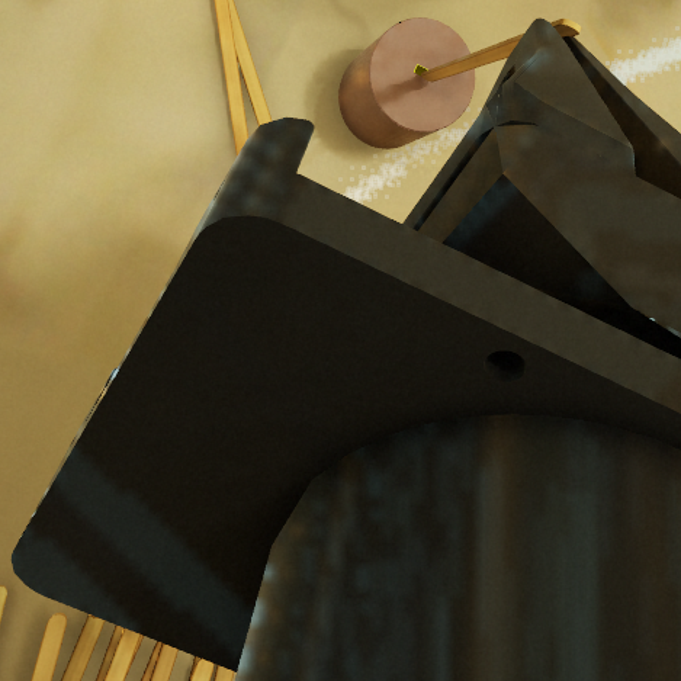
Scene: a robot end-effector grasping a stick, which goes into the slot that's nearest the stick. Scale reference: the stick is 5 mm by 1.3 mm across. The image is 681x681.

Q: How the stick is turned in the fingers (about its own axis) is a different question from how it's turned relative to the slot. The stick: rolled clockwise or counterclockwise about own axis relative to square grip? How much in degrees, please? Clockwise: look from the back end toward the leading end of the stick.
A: 0.2° clockwise
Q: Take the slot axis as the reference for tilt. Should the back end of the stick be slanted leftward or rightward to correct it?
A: It should be slanted rightward.
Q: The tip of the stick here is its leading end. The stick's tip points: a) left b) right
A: b
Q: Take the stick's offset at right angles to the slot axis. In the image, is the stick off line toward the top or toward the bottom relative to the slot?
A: Toward the bottom
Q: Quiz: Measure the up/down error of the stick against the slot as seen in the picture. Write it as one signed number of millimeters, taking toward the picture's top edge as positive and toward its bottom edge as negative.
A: -2 mm
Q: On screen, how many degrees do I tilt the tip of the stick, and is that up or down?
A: 7.0°, down
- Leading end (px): [425, 77]
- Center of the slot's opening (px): [424, 72]
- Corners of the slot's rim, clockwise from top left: [417, 64], [433, 73], [430, 80], [414, 72]
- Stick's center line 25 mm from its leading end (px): [443, 71]
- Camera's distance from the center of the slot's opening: 29.9 cm
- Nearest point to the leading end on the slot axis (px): [424, 72]
